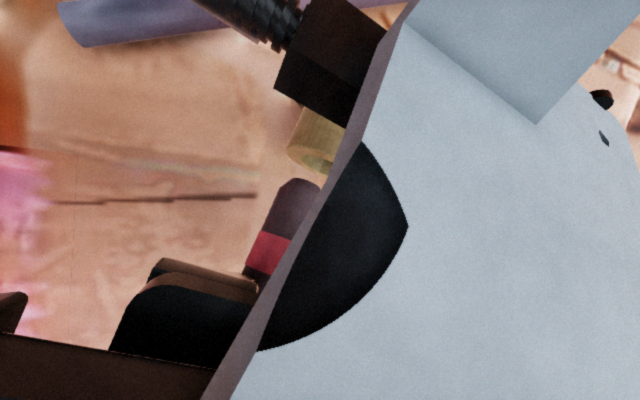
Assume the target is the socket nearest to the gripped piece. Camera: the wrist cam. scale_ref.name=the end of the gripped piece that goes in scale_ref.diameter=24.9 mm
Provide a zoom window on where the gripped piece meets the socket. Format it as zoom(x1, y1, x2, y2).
zoom(230, 90, 420, 280)
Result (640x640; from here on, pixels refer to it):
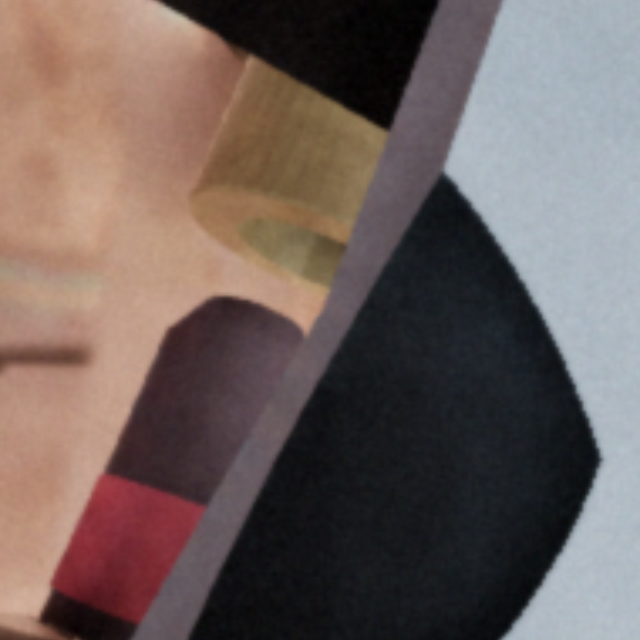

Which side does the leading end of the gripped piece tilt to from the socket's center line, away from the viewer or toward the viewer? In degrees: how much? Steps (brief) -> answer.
If it were straight, the gripped piece would be seen about 80° from end-on
It's seen about 75° from end-on
Its tail end leans 80 - 75 = 5° toward the viewer, so its leading end points away from the viewer
Answer: away, 5 deg

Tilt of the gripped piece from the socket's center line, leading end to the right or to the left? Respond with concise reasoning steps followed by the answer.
Leading end at [256, 318]
30 mm back along its center line: [186, 503]
If it were straight, that would be at [180, 500]
The difference has a component of 7.7 px to the right
At about 6.77 px/mm, that's 7.7 / 6.77 = 1.1 mm
Its tail end leans asin(1.1 / 30) = 2° that way, so its leading end points to the left
Answer: left

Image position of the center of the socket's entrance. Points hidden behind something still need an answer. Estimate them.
[317, 261]

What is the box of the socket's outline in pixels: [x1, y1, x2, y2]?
[235, 218, 400, 298]

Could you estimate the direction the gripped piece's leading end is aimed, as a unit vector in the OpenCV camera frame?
[0.32, -0.92, 0.23]

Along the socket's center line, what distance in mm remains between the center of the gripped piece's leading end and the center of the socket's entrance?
12.7 mm

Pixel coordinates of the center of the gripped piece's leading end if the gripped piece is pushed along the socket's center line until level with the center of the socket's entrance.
[286, 244]

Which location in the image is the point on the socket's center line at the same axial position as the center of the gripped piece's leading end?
[287, 333]
